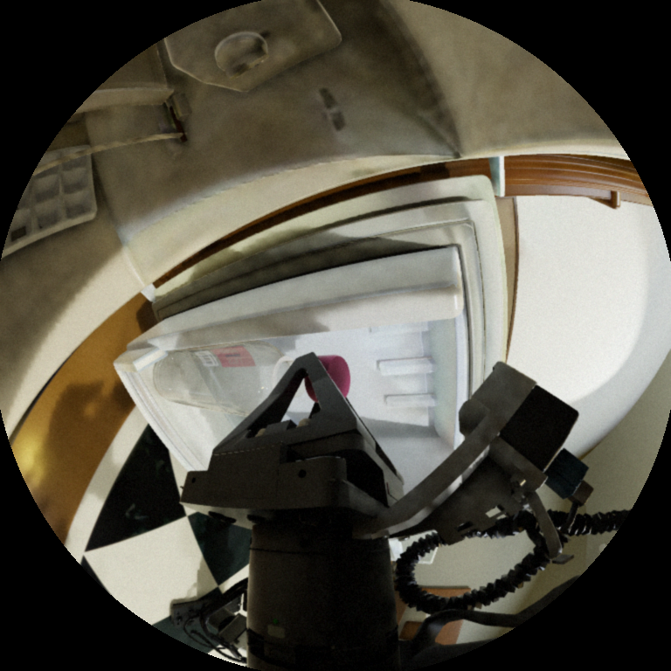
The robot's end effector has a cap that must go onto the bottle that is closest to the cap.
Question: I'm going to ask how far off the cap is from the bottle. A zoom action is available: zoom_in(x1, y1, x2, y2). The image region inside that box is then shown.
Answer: zoom_in(280, 320, 380, 420)
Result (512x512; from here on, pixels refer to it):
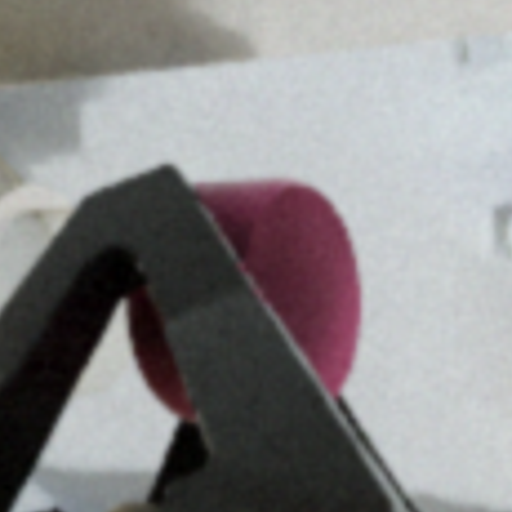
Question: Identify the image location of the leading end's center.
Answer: (199, 303)
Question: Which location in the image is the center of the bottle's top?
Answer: (92, 300)
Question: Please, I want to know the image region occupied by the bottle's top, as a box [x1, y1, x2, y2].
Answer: [35, 206, 140, 394]
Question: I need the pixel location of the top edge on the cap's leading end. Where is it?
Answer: (197, 183)
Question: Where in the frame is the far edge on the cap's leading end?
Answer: (263, 302)
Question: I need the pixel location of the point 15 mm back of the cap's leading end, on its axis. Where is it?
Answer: (299, 301)
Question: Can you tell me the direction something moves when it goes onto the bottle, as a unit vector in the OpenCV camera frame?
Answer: [-0.90, 0.10, 0.41]
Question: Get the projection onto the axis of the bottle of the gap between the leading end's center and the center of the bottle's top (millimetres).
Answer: 15 mm
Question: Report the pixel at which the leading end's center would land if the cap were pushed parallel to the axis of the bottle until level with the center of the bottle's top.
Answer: (100, 304)
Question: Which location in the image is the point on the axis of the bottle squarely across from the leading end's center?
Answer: (191, 299)
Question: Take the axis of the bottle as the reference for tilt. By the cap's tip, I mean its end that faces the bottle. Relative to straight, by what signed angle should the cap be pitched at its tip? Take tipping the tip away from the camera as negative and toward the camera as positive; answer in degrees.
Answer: +6°
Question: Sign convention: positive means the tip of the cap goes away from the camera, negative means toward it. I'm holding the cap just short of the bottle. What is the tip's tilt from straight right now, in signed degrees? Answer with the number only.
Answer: 6
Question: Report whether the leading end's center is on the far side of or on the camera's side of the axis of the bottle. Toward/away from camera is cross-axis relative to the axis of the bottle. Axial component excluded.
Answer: far side
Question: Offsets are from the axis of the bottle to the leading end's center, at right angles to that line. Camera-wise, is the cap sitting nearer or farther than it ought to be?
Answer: farther
